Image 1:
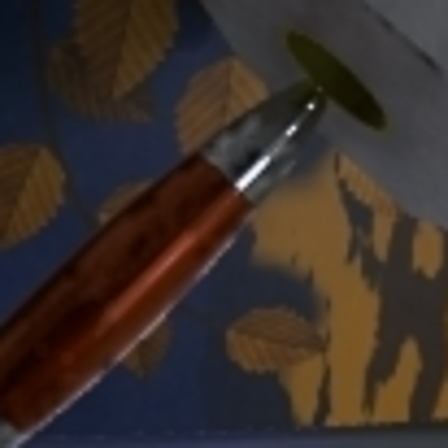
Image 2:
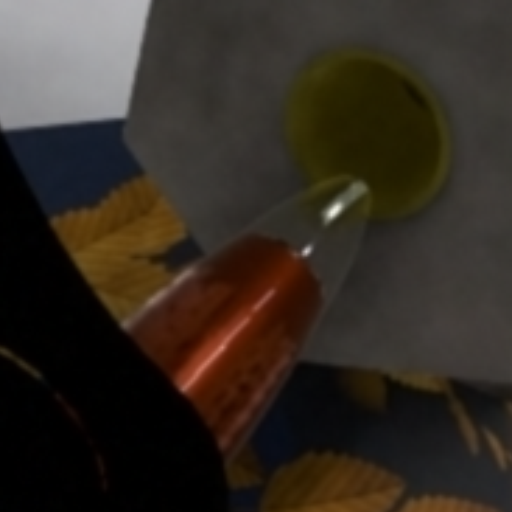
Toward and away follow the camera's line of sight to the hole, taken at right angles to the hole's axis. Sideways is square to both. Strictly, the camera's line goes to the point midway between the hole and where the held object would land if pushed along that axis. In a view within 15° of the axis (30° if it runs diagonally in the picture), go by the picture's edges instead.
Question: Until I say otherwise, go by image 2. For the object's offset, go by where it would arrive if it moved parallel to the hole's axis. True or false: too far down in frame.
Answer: True

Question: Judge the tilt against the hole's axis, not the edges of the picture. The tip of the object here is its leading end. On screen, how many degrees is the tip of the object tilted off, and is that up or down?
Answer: 4°, up

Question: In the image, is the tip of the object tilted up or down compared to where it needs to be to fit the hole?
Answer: up

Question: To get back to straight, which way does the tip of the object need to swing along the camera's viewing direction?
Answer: Away from the camera

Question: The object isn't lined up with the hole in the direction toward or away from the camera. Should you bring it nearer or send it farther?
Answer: Nearer
